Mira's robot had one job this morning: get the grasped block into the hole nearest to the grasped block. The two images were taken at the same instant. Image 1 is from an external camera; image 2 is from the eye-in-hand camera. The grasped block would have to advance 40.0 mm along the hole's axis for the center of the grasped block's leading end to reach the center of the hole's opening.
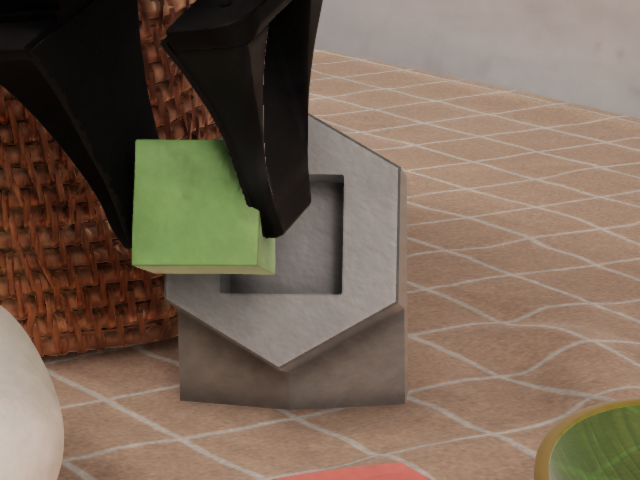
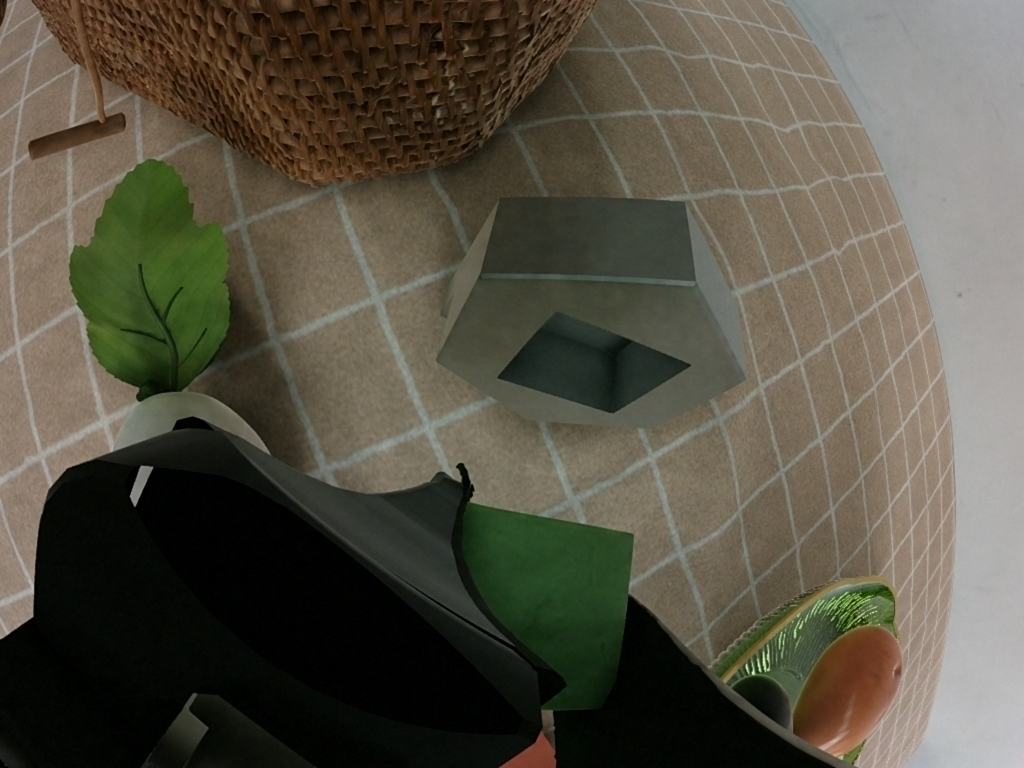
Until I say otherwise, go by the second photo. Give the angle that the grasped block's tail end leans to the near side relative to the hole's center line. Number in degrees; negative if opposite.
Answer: 0
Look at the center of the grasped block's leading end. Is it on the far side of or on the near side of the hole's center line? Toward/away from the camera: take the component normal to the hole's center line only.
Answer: Near side
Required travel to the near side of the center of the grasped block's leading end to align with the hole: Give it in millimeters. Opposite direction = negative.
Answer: -7
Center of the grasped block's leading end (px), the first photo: (215, 214)
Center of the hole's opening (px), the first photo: (281, 233)
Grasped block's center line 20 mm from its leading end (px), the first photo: (204, 207)
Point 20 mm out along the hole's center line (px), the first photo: (272, 226)
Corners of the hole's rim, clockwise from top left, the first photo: (222, 173), (344, 174), (341, 294), (219, 293)
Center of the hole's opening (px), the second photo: (589, 371)
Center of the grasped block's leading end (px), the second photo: (516, 523)
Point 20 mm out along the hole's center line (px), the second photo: (582, 448)
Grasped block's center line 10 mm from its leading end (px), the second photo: (508, 571)
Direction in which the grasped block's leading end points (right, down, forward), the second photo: [0.15, -0.89, 0.44]
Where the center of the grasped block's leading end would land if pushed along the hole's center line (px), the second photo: (541, 352)
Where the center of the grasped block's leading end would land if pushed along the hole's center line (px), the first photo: (236, 229)
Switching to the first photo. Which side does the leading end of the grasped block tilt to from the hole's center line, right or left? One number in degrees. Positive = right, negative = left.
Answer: 0
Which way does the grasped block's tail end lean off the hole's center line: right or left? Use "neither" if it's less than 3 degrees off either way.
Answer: neither
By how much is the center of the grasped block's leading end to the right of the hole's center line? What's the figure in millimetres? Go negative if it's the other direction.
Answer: -14
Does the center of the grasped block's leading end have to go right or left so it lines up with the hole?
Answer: Right
